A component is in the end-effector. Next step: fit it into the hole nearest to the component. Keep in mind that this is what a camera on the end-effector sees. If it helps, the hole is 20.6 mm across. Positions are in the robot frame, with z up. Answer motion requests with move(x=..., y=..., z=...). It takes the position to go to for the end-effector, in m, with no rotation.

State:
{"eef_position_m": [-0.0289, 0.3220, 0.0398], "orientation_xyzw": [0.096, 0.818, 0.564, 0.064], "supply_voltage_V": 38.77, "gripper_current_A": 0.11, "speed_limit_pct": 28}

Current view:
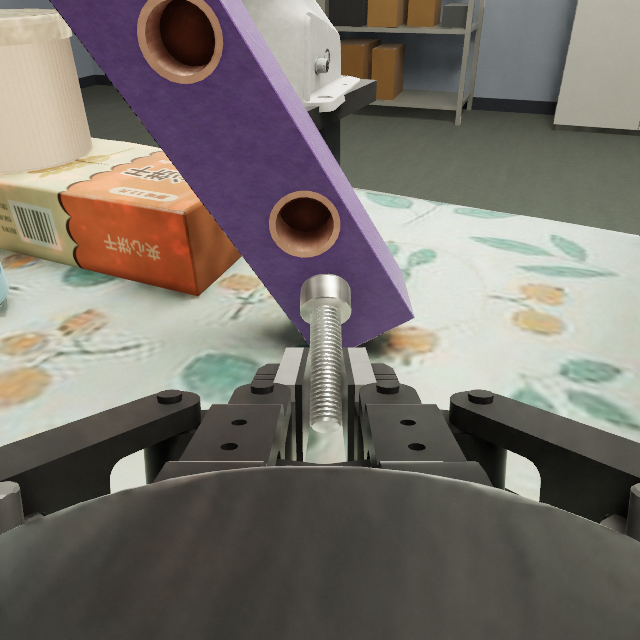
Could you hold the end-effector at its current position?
move(x=-0.0289, y=0.3220, z=0.0398)
